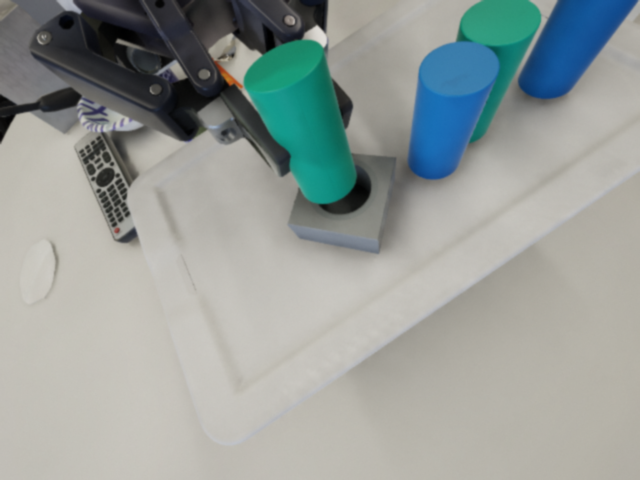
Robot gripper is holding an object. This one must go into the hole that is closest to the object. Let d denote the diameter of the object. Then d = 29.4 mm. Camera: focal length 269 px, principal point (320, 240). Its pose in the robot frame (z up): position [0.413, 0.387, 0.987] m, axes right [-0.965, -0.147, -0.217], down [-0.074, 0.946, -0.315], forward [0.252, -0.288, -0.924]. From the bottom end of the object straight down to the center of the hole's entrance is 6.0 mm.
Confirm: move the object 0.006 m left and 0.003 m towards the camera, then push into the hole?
No. That move goes the wrong way. Swing the object's rear end 12.2° towards the camera, pivoting on its lower end. Move the object 0.006 m right and 0.003 m towards the camera. Then push it straight in.
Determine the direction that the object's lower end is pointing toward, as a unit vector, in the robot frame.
[-0.11, 0.18, -0.98]
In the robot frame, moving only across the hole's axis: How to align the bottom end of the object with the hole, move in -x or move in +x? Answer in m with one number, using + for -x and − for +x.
0.006
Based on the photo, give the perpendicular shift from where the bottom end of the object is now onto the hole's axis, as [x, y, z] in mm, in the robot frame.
[-6.1, 0.3, 0.0]
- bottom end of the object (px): (328, 181)
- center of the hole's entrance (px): (341, 187)
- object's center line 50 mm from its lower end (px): (291, 89)
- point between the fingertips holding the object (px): (315, 146)
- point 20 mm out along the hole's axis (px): (335, 166)
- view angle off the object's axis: 44.9°
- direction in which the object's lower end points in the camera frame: [0.29, 0.49, 0.82]
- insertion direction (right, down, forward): [0.22, 0.31, 0.92]
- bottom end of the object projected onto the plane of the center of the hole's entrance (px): (330, 187)
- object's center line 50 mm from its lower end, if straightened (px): (301, 106)
